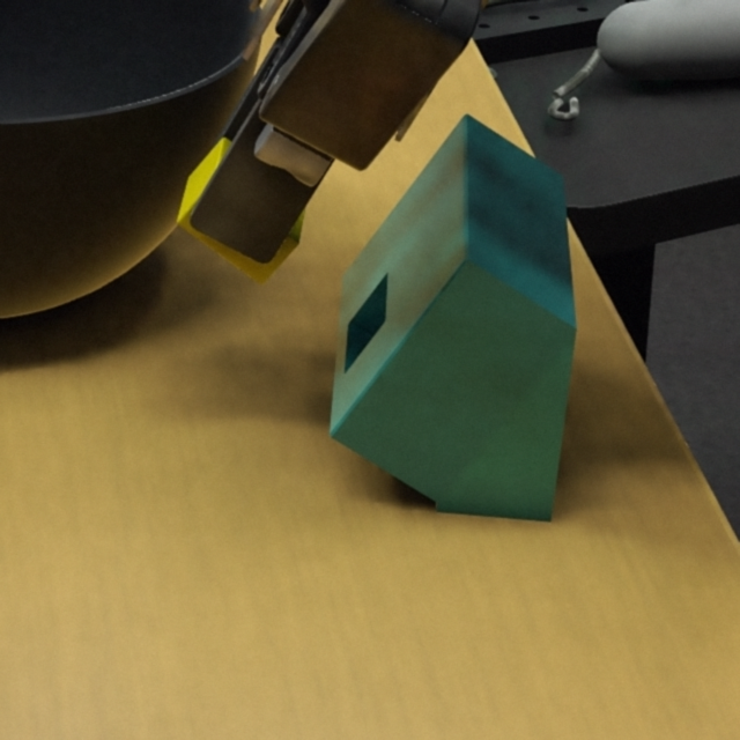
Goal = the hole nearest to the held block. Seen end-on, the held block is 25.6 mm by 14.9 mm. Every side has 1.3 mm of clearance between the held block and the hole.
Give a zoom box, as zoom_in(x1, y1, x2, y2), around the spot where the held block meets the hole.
zoom_in(110, 140, 430, 460)
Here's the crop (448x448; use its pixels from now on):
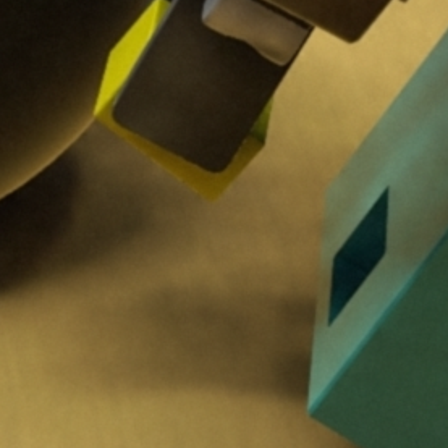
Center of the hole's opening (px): [358, 255]
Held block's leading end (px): [245, 142]
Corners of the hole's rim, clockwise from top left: [389, 183], [385, 253], [327, 329], [333, 257]
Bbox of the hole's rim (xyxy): [327, 183, 389, 329]
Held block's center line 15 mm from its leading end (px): [177, 91]
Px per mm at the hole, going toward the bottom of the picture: 5.7
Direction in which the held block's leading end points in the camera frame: [0.78, 0.57, 0.26]
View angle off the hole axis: 77°
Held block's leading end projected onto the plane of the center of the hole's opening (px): [372, 222]
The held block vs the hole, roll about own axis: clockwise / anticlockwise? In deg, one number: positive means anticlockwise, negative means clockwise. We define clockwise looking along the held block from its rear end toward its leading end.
-3
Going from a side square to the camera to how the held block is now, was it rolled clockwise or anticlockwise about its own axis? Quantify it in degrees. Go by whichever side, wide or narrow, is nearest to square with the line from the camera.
Clockwise, 24°
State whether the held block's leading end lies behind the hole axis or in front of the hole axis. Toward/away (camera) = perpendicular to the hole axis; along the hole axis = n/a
Behind
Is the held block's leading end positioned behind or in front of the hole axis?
Behind
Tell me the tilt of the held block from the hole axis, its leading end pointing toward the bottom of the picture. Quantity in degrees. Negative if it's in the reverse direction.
4
